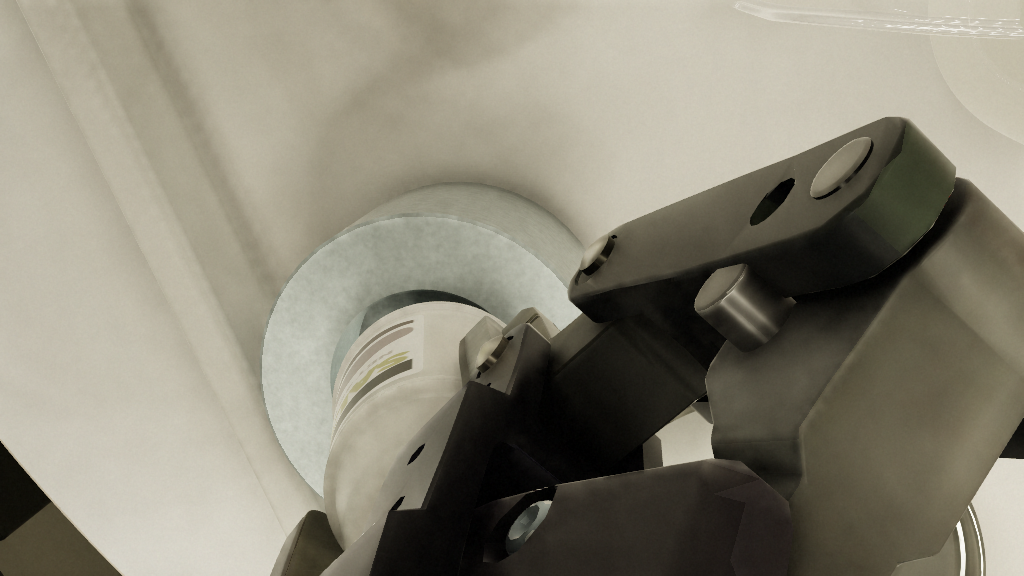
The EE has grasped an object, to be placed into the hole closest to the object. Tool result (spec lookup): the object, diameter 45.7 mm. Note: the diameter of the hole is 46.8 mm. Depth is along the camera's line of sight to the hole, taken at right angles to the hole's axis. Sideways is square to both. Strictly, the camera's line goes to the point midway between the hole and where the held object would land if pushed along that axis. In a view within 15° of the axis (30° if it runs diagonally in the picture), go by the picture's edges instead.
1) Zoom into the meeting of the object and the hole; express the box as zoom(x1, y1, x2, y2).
zoom(310, 160, 680, 530)
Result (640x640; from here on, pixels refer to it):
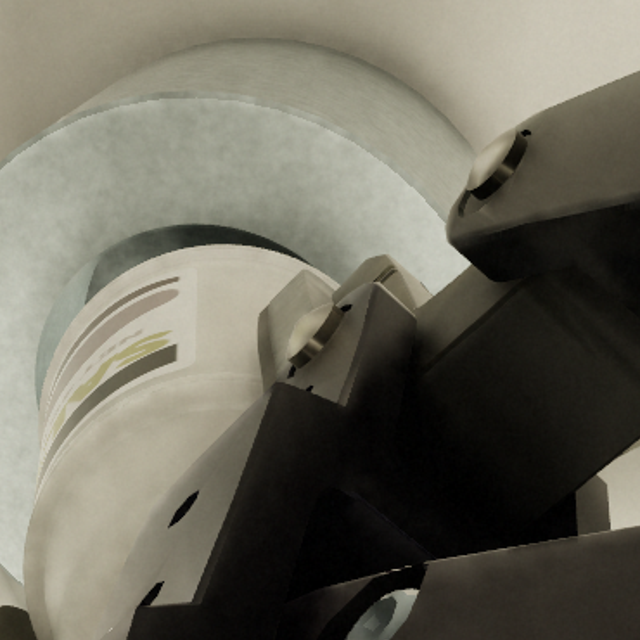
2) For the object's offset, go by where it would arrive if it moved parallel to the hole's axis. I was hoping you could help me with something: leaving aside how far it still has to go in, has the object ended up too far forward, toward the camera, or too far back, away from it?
forward
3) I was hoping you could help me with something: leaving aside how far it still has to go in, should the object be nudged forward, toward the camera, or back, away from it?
back
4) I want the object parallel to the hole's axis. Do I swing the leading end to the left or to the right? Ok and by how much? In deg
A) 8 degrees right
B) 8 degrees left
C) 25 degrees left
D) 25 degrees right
A
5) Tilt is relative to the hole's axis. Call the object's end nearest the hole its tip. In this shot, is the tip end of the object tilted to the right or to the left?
It's tilted to the left.
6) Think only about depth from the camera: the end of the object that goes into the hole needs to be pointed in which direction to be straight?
Toward the camera
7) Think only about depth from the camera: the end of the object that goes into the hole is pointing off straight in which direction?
Away from the camera
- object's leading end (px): (223, 421)
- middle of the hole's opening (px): (205, 393)
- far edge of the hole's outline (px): (129, 531)
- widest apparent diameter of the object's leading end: 363 px
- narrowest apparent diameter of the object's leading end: 347 px
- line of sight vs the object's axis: 17 degrees
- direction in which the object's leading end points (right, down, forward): [-0.08, -0.17, 0.98]
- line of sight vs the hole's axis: 24 degrees
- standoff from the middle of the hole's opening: 10.9 mm
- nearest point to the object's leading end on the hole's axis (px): (187, 424)
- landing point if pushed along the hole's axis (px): (239, 390)
